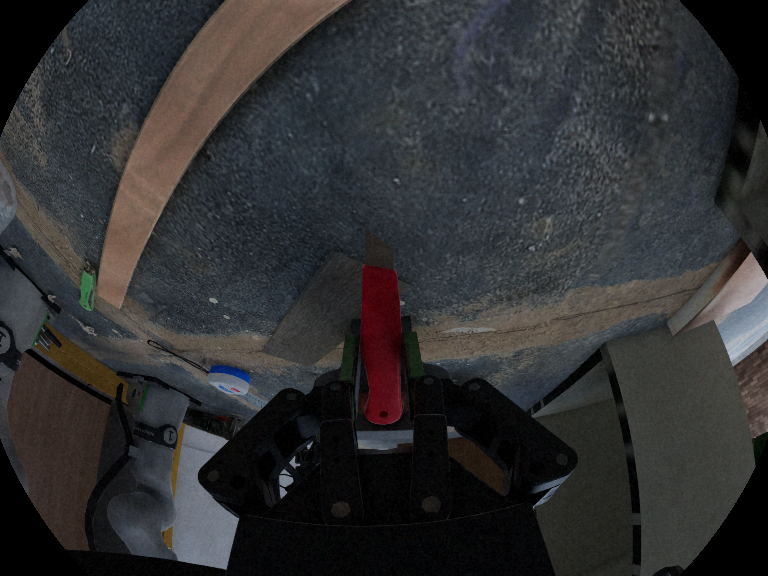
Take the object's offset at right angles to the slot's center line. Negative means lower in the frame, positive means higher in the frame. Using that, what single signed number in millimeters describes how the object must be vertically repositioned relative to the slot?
+14 mm
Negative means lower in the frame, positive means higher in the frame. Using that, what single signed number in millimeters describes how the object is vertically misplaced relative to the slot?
-14 mm
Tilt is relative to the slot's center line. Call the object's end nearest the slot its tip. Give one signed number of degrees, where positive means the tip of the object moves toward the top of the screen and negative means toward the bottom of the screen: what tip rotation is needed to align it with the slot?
24
